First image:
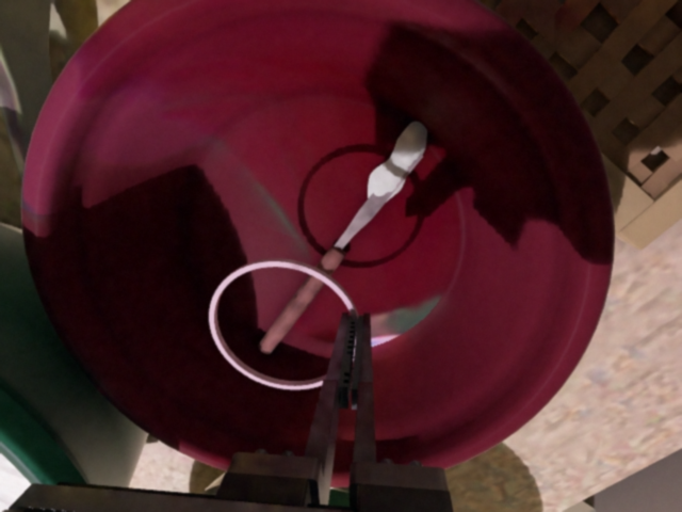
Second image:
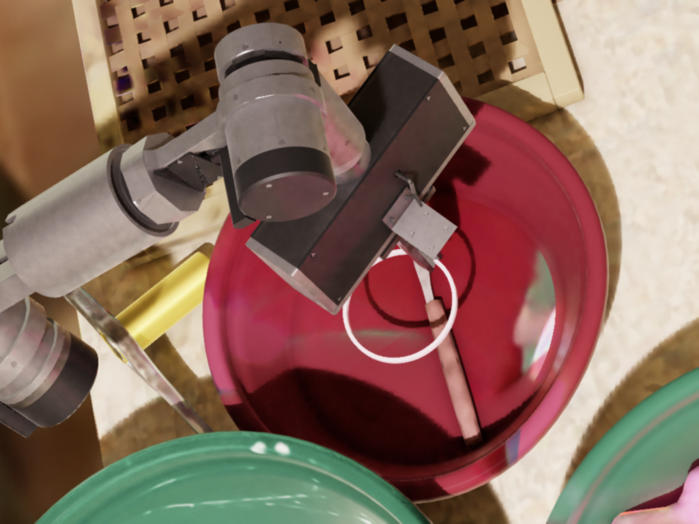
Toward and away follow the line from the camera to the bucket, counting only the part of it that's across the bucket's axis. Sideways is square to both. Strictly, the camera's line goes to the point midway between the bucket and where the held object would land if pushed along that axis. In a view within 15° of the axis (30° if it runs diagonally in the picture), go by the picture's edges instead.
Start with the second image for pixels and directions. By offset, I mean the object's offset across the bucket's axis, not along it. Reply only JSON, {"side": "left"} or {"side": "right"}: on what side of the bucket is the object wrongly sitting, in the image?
{"side": "right"}
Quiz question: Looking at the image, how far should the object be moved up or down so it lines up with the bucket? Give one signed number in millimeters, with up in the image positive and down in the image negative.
+14.0 mm
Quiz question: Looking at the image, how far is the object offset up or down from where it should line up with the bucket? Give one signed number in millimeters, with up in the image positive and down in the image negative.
-14.0 mm
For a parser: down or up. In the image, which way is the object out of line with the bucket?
down
